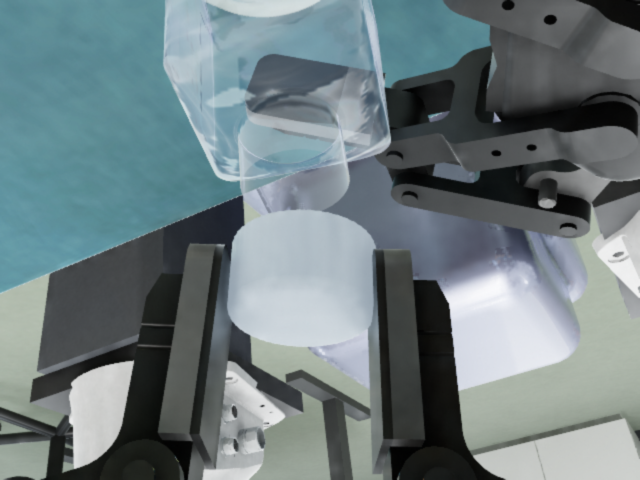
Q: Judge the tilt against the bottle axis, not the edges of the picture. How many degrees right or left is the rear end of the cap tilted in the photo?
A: 7.1° left.

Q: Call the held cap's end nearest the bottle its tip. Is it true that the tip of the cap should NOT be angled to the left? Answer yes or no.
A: no
